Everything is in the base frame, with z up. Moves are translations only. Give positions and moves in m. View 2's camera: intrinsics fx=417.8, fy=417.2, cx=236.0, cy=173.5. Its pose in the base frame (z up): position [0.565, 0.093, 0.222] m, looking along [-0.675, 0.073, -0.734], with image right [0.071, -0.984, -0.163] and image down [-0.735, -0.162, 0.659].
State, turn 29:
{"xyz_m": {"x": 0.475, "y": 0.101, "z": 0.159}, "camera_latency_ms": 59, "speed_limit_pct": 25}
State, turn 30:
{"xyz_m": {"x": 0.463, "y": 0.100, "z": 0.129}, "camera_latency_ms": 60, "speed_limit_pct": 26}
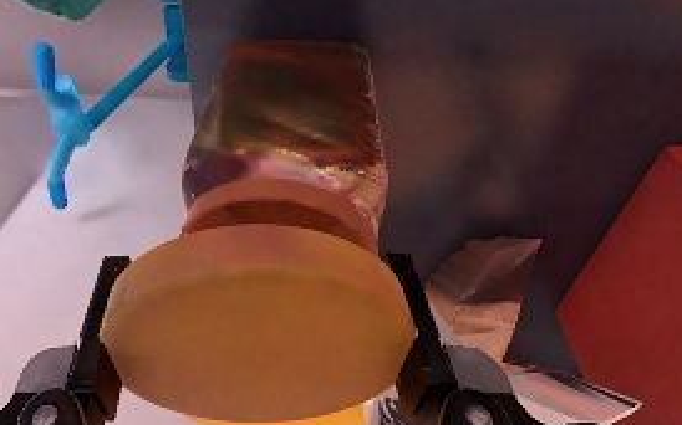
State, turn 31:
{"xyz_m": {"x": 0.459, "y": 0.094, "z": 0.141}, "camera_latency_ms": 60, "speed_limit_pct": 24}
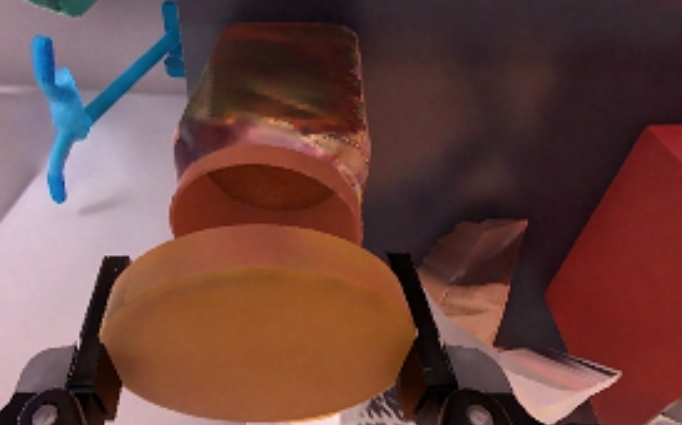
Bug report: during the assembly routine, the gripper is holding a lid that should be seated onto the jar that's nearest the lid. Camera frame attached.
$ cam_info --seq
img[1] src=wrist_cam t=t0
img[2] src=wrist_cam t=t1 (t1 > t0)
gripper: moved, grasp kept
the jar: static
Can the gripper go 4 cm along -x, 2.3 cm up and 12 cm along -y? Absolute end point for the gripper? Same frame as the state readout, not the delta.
{"x": 0.419, "y": -0.026, "z": 0.164}
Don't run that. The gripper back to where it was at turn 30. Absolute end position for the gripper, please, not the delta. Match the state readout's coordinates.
{"x": 0.463, "y": 0.100, "z": 0.129}
